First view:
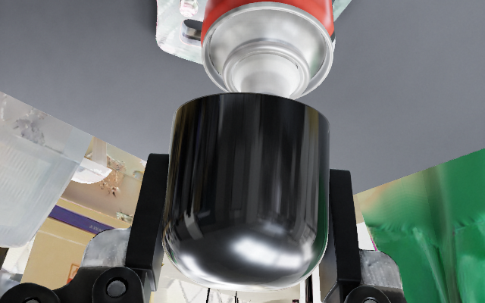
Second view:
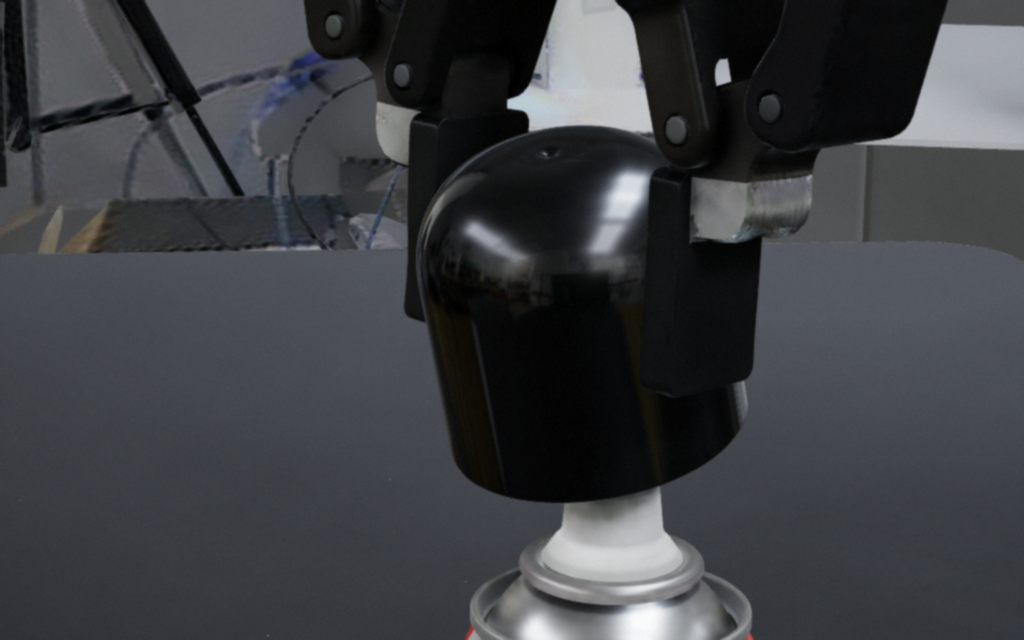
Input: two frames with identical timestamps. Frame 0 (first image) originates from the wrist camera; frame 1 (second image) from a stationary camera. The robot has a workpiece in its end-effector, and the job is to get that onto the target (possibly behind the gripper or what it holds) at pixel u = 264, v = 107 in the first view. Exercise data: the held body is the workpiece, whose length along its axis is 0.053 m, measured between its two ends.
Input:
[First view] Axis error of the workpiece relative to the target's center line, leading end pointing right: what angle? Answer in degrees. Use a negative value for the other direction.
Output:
1

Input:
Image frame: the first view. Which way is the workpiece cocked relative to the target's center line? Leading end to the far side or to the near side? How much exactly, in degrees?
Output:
15° to the near side

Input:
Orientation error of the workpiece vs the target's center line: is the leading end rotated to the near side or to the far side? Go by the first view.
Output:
near side

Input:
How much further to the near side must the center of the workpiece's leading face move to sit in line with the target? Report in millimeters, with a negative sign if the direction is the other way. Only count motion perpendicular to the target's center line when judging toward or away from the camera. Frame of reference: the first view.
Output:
-0.8

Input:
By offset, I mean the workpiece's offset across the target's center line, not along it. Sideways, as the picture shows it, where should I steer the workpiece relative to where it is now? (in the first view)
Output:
Further right
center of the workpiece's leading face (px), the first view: (251, 127)
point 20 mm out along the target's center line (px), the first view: (262, 155)
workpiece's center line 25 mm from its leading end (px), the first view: (245, 199)
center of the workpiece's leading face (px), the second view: (598, 424)
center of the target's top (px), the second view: (613, 482)
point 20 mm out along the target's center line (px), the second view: (615, 373)
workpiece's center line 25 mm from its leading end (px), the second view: (575, 299)
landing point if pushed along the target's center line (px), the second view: (597, 476)
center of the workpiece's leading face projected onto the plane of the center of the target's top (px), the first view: (252, 105)
